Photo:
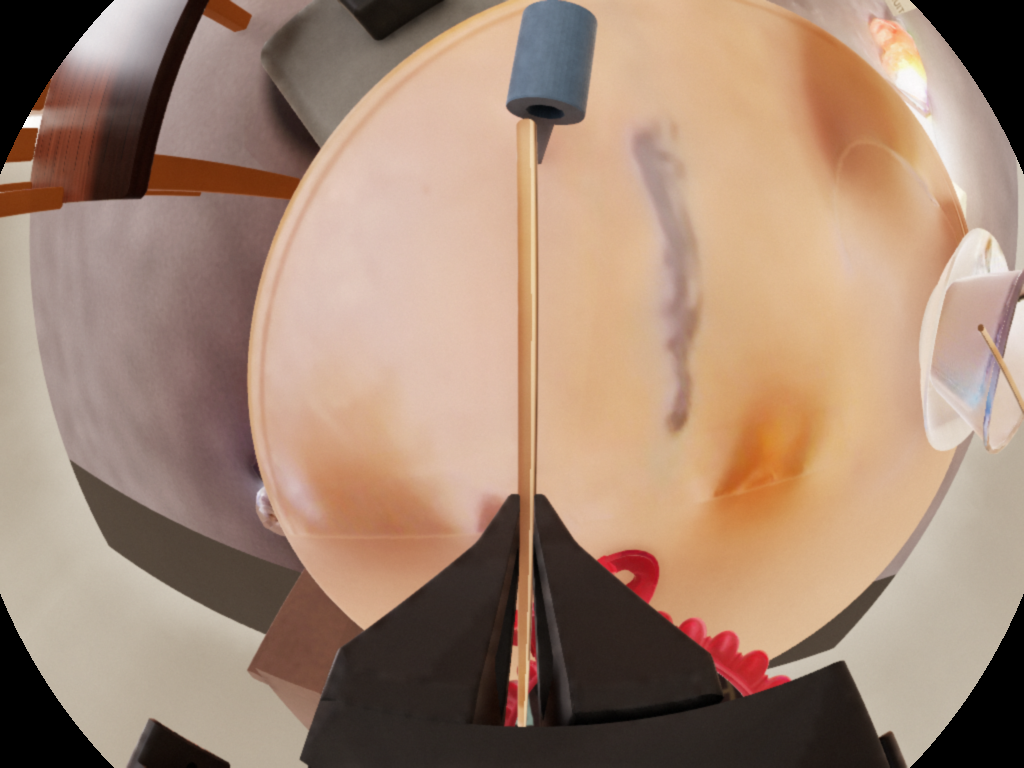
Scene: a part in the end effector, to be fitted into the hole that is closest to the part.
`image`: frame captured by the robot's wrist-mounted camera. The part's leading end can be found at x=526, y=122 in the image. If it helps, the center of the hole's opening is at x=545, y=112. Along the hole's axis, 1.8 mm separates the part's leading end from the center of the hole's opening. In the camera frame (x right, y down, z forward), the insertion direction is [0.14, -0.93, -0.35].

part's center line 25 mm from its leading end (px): x=527, y=201
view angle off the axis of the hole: 69°
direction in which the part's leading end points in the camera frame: [0.00, -0.99, -0.17]
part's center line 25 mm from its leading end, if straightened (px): x=513, y=204
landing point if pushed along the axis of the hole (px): x=527, y=116
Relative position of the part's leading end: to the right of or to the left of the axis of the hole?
left
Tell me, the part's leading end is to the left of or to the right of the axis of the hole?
left
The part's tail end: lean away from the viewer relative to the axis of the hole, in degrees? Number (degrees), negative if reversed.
-11
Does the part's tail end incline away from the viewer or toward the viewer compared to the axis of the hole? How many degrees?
11° toward
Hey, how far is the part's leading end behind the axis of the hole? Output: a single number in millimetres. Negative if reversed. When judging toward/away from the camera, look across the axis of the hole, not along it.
6.2
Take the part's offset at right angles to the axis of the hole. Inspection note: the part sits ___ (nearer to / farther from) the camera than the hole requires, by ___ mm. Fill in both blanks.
Farther from, 6.2 mm
